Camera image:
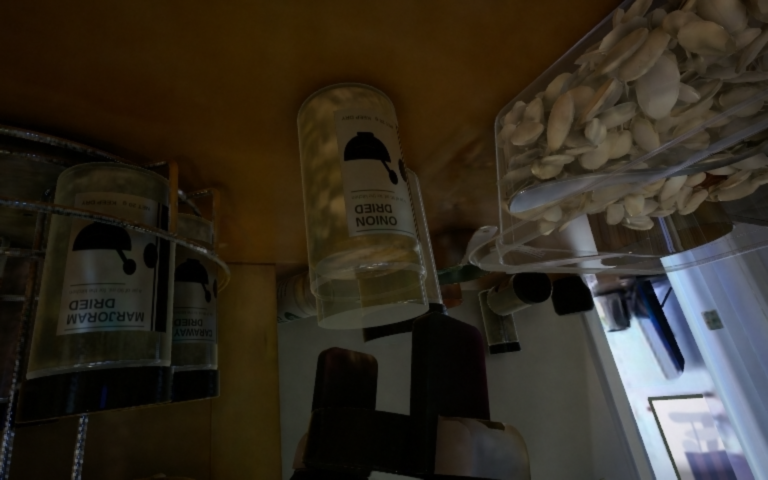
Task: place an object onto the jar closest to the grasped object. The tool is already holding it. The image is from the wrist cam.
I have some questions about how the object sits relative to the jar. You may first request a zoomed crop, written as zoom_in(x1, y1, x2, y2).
zoom_in(250, 210, 520, 480)
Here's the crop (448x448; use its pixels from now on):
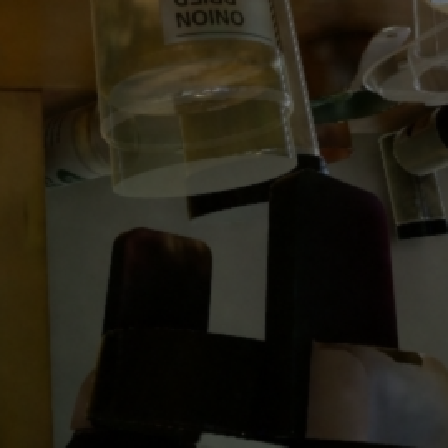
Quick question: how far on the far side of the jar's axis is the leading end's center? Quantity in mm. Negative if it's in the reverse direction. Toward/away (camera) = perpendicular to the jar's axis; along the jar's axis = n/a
-14
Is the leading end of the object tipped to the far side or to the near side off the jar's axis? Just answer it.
far side
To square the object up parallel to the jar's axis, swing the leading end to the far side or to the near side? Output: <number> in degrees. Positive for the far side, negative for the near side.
-13
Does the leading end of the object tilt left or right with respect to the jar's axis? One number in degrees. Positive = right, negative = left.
16
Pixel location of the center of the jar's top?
(206, 179)
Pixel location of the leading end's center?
(229, 358)
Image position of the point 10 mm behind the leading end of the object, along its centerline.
(221, 424)
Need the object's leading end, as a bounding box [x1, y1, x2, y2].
[102, 327, 359, 383]
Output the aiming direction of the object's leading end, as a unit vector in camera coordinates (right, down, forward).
[0.14, -0.82, 0.55]
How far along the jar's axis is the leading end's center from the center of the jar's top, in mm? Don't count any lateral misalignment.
33 mm
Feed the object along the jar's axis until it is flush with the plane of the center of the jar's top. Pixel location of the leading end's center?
(203, 166)
